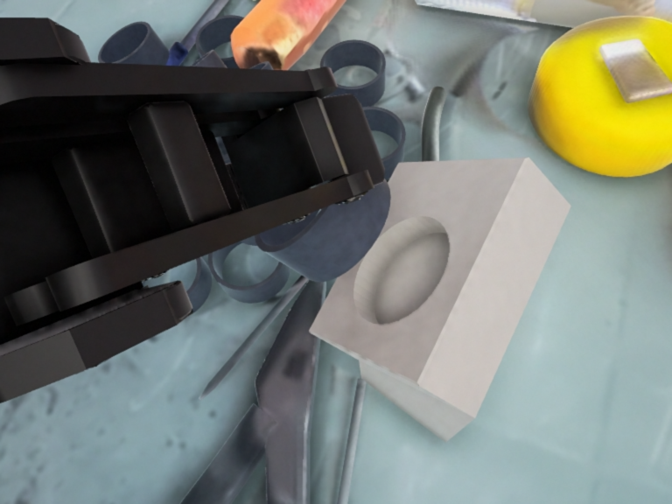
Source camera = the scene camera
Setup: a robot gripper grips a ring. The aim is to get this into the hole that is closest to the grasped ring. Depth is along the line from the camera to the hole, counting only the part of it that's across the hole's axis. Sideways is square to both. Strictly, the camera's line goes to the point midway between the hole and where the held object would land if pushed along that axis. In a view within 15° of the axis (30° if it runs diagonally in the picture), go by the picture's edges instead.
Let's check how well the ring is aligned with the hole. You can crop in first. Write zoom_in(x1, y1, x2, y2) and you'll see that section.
zoom_in(280, 110, 520, 350)
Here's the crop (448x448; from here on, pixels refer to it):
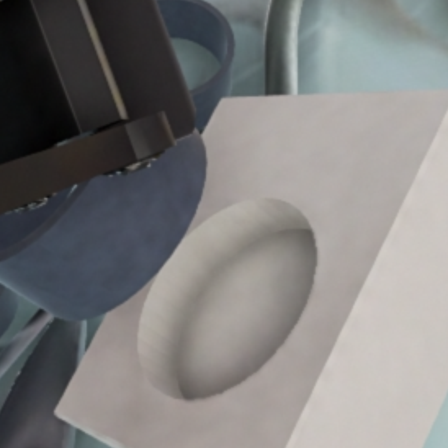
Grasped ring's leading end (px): (115, 215)
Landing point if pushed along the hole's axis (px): (233, 302)
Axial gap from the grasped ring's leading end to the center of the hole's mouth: 23.5 mm
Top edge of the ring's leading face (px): (185, 120)
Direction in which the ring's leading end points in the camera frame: [0.69, 0.47, 0.54]
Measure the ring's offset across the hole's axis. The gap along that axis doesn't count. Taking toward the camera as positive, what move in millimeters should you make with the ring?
-3.1 mm
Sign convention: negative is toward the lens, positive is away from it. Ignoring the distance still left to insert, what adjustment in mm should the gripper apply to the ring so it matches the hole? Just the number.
3.1
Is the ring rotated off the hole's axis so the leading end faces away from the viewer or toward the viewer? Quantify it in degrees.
Away, 1.3 degrees
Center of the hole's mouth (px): (221, 295)
